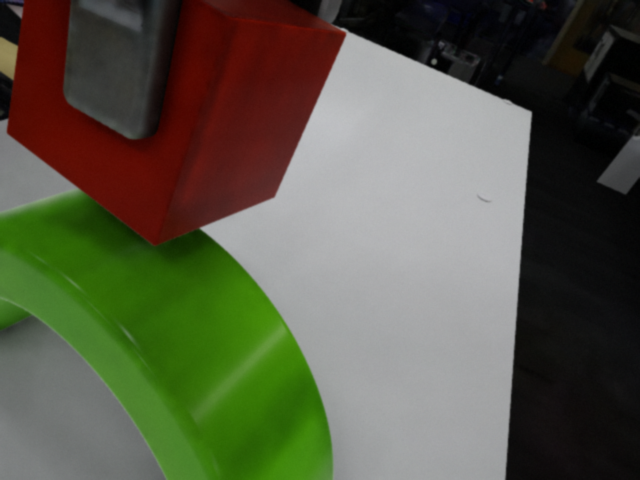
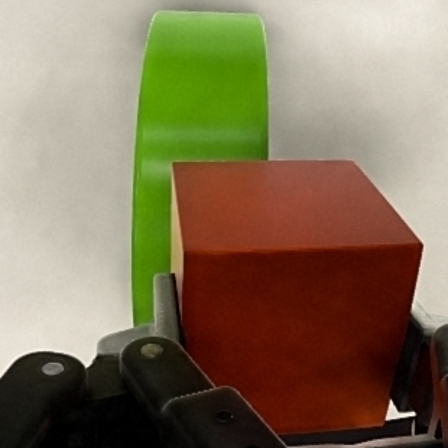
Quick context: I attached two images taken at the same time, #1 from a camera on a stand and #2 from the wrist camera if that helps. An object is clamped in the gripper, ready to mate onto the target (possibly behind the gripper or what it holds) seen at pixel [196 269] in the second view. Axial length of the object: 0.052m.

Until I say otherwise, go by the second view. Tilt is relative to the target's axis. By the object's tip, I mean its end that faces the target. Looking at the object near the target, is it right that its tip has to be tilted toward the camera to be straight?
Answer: No
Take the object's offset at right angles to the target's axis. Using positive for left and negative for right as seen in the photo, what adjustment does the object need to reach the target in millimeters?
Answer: +18.7 mm
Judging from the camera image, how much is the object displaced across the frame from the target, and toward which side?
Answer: 18.7 mm toward the right
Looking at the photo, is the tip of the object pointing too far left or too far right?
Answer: It's pointing too far left.
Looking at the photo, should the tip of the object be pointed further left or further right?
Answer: It should be pointed further right.
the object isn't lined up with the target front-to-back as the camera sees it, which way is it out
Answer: forward, toward the camera
